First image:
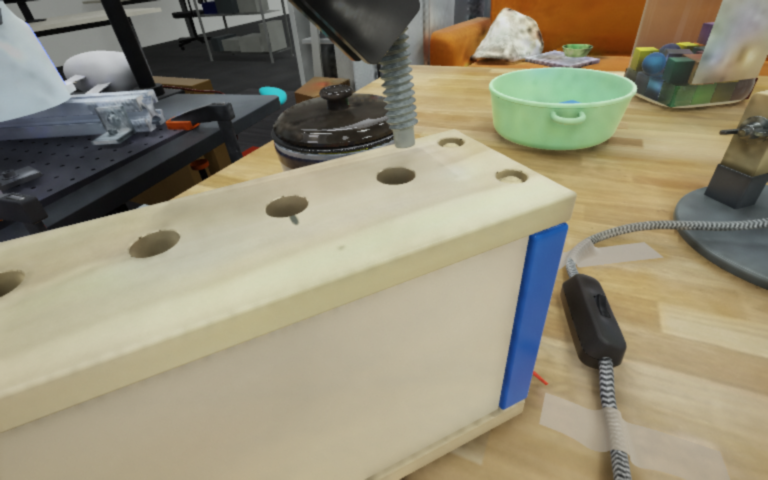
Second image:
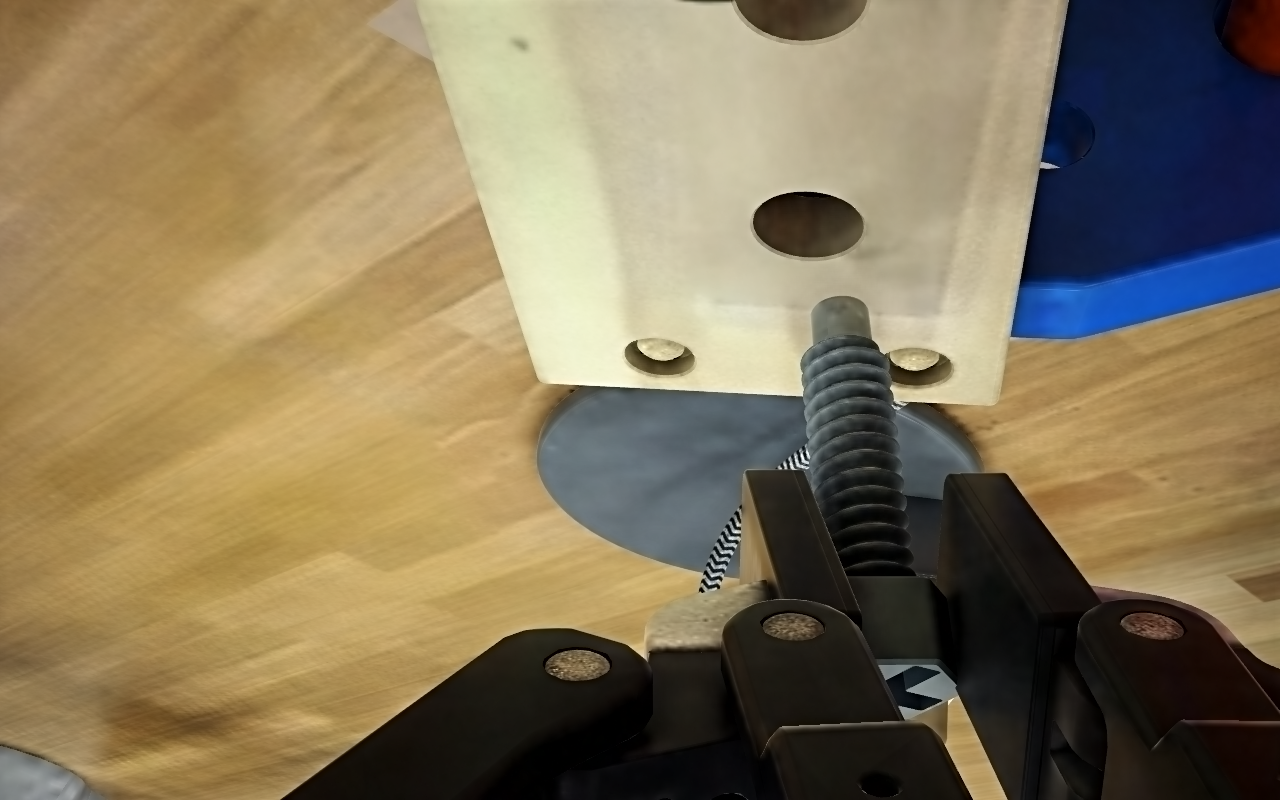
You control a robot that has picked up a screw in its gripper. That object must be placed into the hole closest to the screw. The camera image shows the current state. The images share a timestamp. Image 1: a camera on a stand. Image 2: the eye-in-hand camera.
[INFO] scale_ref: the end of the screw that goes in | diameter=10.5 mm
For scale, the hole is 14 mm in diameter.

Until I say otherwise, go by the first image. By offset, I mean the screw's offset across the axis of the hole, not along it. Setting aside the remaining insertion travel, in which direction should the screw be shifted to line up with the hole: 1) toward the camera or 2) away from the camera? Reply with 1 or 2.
1
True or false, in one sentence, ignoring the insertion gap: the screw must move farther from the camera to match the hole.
False, it must not move farther from the camera.
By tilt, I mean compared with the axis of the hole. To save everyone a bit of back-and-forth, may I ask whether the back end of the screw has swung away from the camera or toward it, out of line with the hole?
Away
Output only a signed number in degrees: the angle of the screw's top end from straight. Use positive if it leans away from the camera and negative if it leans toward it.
7
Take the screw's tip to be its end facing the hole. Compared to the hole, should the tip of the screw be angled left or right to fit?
Left.
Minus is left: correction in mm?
-4 mm
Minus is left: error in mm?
4 mm
